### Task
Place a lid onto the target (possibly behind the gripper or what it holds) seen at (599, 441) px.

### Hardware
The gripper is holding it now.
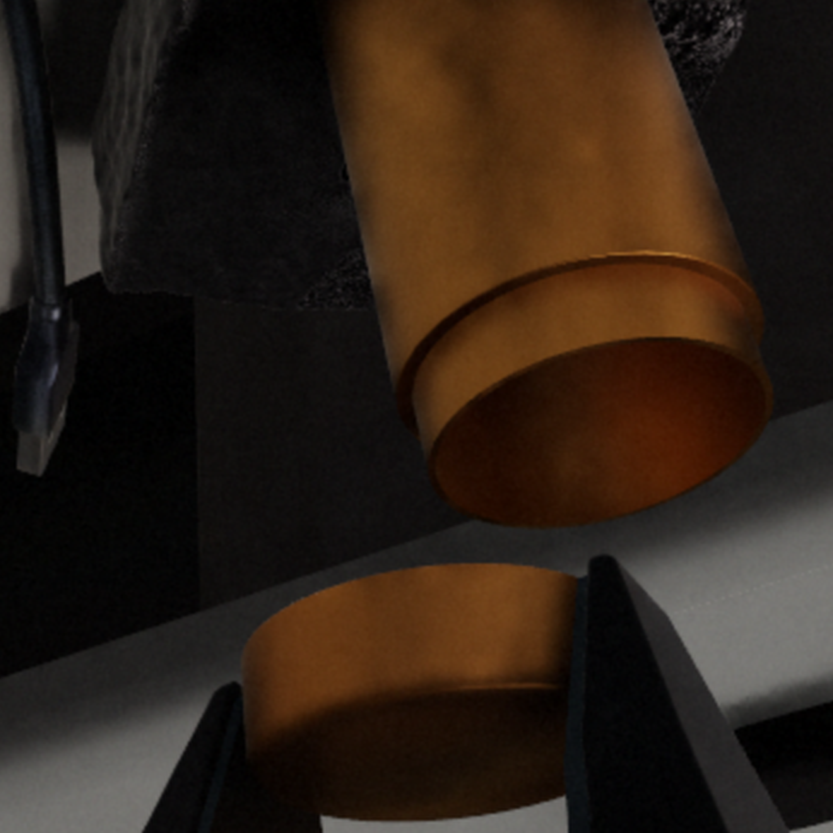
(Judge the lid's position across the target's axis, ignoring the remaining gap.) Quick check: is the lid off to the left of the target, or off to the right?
It's off to the left.
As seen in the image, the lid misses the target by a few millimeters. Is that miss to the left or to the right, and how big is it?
To the left, 18.1 mm
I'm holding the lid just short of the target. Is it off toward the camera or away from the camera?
It's off away from the camera.
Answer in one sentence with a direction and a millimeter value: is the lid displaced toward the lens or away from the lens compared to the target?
It is displaced 3.9 mm away from the lens.
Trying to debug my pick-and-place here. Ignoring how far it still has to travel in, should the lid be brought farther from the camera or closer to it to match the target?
Closer
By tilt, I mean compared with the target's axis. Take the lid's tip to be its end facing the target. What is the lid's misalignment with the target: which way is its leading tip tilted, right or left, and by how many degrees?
Right, 4 degrees
